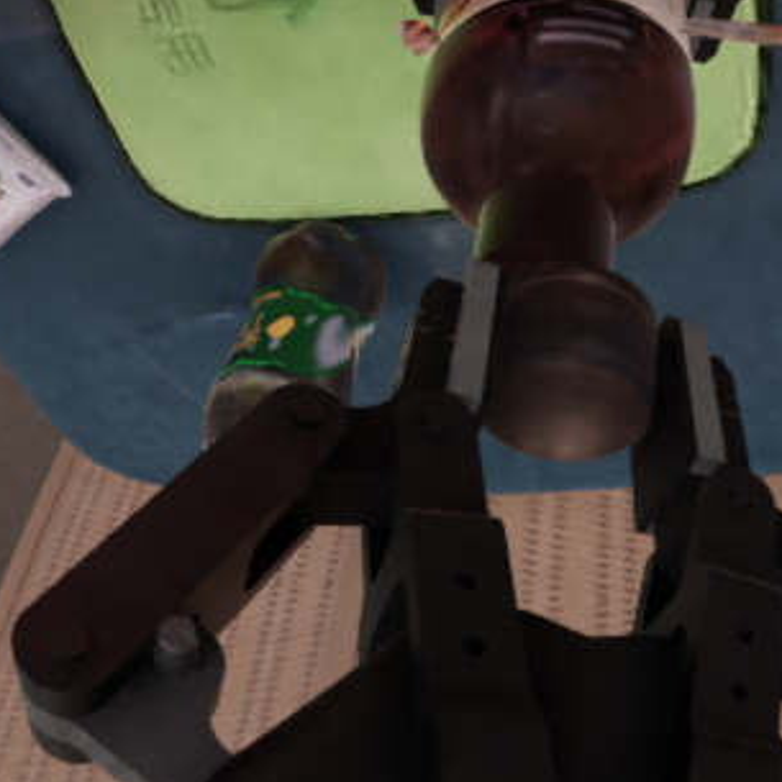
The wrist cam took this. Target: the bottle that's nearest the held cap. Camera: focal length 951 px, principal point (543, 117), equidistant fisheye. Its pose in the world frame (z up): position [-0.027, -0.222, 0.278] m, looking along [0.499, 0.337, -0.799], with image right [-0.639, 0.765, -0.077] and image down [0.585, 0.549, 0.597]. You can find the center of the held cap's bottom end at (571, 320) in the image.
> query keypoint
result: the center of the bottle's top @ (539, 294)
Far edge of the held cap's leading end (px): (565, 372)
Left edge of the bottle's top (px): (467, 287)
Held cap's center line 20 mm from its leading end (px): (563, 404)
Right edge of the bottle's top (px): (612, 300)
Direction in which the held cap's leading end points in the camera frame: [0.09, -0.60, 0.80]
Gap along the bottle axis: 3.7 mm
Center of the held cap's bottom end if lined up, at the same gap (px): (538, 308)
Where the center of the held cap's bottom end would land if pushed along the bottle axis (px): (572, 305)
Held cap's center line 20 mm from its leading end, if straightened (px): (564, 404)
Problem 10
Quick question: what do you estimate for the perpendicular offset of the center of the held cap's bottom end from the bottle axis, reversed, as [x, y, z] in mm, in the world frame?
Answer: [2.0, -6.6, 0.0]
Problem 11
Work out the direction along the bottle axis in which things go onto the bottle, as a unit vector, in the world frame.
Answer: [0.00, 0.00, -1.00]
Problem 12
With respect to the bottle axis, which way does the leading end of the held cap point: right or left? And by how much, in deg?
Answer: Right, 1°
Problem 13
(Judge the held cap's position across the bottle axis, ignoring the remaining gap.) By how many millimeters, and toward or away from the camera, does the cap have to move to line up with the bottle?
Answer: 2.4 mm toward the camera.
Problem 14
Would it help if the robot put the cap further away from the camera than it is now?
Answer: No
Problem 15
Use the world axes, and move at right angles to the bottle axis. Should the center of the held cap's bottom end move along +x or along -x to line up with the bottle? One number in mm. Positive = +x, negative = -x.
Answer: +2.0
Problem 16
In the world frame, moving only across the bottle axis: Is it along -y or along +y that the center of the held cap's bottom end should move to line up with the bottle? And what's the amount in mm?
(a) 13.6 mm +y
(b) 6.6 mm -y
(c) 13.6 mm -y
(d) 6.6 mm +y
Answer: b
